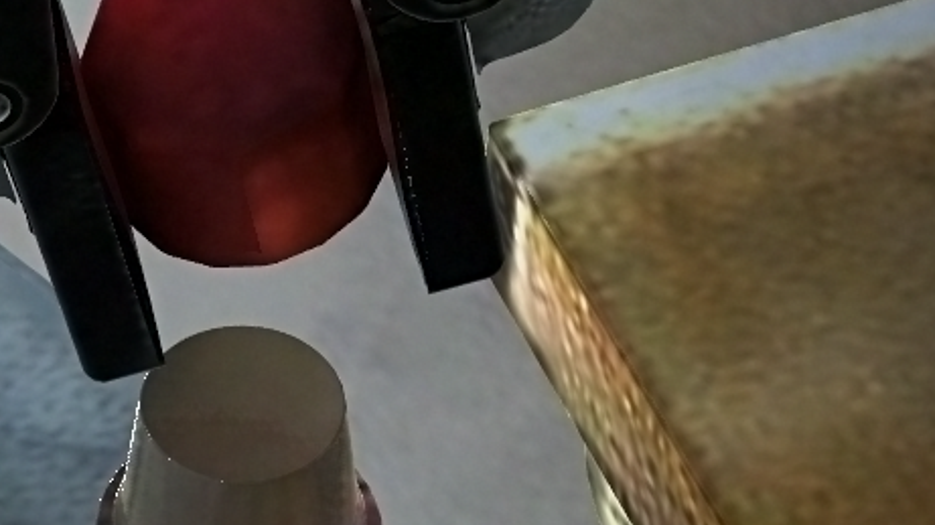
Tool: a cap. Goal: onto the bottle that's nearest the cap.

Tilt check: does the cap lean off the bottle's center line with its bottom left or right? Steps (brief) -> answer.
Bottom at (250, 152)
10 mm back along its center line: (230, 78)
If it were straight, that would be at (253, 71)
The difference has a component of 22.4 px left
At about 12.01 px/mm, that's 22.4 / 12.01 = 1.9 mm
Its rear end leans asin(1.9 / 10) = 11° that way, so its bottom points right
Answer: Right

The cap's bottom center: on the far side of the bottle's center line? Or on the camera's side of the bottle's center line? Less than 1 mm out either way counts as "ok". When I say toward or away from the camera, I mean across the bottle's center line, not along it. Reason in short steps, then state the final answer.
Bottom at (250, 152), bottle at (242, 402)
Gap along the axis ≈ 24.7 mm
Pushed straight on, it lands at (243, 340)
Its miss has a component of 61.9 px away from the camera
Scale that way ≈ 8.72 px/mm
Offset = 61.9 / 8.72 = 7.1 mm
Answer: Far side

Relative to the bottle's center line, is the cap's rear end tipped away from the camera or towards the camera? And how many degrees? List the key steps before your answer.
Bottom at (250, 152)
10 mm back along its center line: (230, 78)
If it were straight, that would be at (253, 71)
The difference has a component of 6.3 px towards the camera
At about 8.76 px/mm, that's 6.3 / 8.76 = 0.7 mm
Its rear end leans asin(0.7 / 10) = 4° that way, so its bottom points away from the camera
Answer: Towards, 4°
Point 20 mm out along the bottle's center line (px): (248, 251)
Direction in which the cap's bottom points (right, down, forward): [0.18, 0.59, 0.79]
